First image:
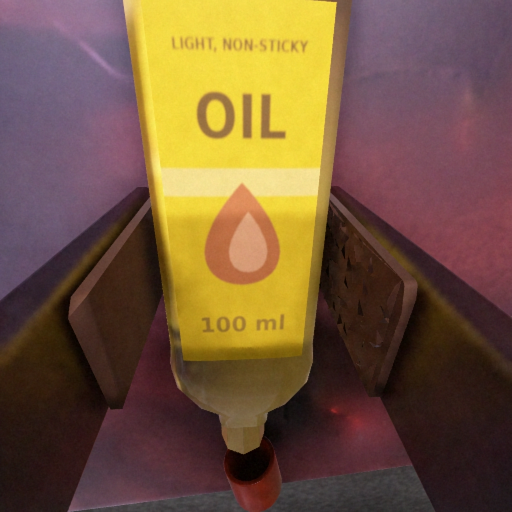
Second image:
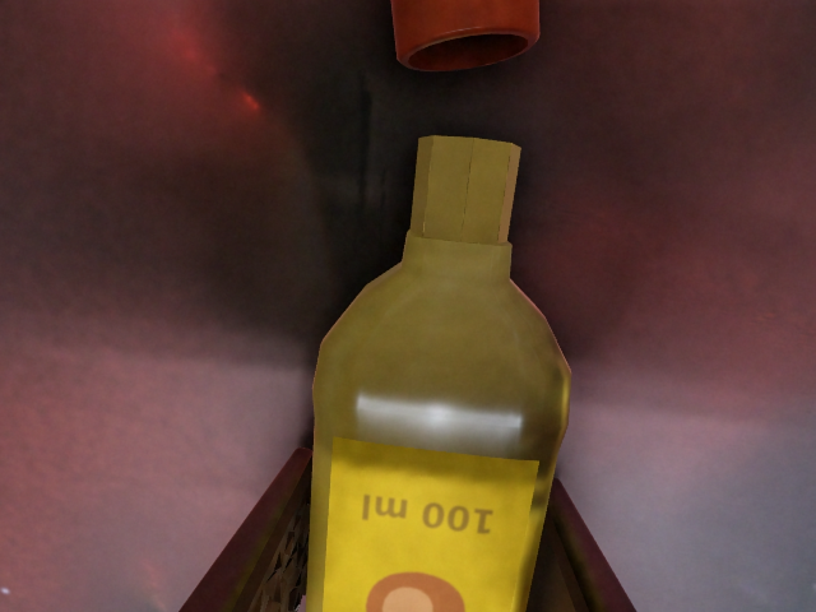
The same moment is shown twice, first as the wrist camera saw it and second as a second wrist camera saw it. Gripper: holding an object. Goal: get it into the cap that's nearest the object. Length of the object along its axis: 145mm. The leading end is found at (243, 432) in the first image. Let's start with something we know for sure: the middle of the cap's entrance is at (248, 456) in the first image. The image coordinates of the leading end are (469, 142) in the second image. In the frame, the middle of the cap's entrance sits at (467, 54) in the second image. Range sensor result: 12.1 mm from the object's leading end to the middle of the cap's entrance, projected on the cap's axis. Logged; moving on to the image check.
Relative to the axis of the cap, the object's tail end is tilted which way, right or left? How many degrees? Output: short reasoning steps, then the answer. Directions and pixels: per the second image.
Leading end at (469, 142)
50 mm back along its center line: (434, 429)
If it were straight, that would be at (490, 429)
The difference has a component of 55.2 px left
At about 5.47 px/mm, that's 55.2 / 5.47 = 10.1 mm
Its tail end leans asin(10.1 / 50) = 12° that way, so its leading end points right
=> Left, 12°

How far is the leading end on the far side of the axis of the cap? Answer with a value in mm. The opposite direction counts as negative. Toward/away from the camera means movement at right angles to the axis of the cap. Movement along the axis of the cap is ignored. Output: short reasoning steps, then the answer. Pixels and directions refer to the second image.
The second image: leading end at (469, 142), cap at (467, 54)
The first image: leading end at (243, 432), cap at (248, 456)
Let g be the gap along the axis, d the offset away from the second image's camera, and s the offset to the right in the second image
s ≈ -0.5 mm
In the second image it looks 12.1 mm out along the axis: 0.97 g + 0.23 d = 12.1
In the first image it looks 7.7 mm out along the axis: 0.55 g + 0.82 d + 0.16 s = 7.7
Solving: g = 12.2 mm, d = 1.3 mm
=> 1.3

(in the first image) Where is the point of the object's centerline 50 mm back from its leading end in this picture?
(242, 325)

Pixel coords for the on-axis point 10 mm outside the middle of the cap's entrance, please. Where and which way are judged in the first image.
(243, 440)

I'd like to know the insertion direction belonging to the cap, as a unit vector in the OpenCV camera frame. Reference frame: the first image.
[0.19, 0.89, 0.41]

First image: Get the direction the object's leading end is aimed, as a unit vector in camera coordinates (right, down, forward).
[-0.01, 0.91, 0.42]

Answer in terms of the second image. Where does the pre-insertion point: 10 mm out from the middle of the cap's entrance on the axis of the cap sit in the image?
(472, 127)

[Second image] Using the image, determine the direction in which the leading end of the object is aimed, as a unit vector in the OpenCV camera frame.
[0.10, -0.96, -0.26]

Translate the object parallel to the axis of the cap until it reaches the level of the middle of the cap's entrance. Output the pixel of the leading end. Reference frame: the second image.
(463, 57)

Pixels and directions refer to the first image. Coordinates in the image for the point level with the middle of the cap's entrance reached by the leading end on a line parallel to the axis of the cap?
(249, 452)
